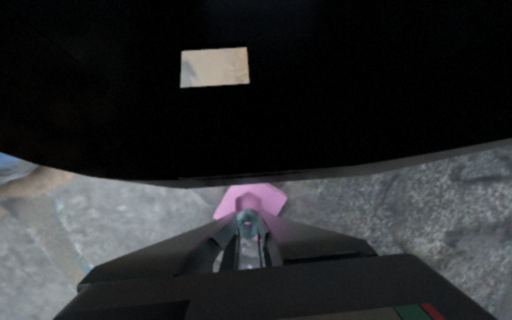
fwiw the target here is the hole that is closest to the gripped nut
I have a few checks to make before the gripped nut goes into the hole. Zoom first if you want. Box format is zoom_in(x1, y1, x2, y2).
zoom_in(190, 160, 290, 260)
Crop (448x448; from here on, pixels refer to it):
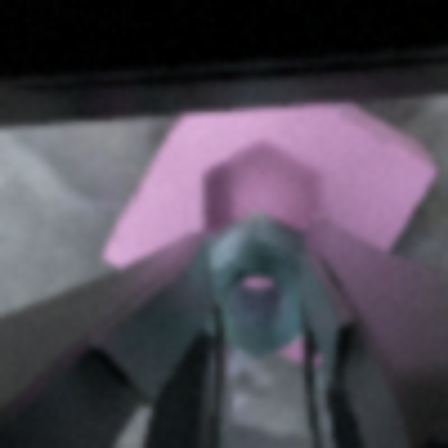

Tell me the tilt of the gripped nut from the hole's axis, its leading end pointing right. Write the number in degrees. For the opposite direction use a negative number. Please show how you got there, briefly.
Leading end at (258, 263)
10 mm back along its center line: (257, 300)
If it were straight, that would be at (257, 296)
The difference has a component of 0.9 px left
At about 7.2 px/mm, that's 0.9 / 7.2 = 0.1 mm
Its rear end leans asin(0.1 / 10) = 1° that way, so its leading end points right
Final answer: 1

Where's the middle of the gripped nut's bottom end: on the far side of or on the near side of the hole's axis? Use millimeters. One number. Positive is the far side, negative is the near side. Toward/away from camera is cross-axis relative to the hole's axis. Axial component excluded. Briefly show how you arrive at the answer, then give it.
Leading end at (258, 263), hole at (260, 206)
Gap along the axis ≈ 14.6 mm
Pushed straight in, it lands at (259, 224)
Its miss has a component of 18.1 px to the far side
Scale that way ≈ 5.62 px/mm
Offset = 18.1 / 5.62 = 3.2 mm
Final answer: 3.2

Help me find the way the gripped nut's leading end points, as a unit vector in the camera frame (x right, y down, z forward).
[-0.03, -0.16, 0.99]

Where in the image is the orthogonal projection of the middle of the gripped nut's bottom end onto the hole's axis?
(259, 243)
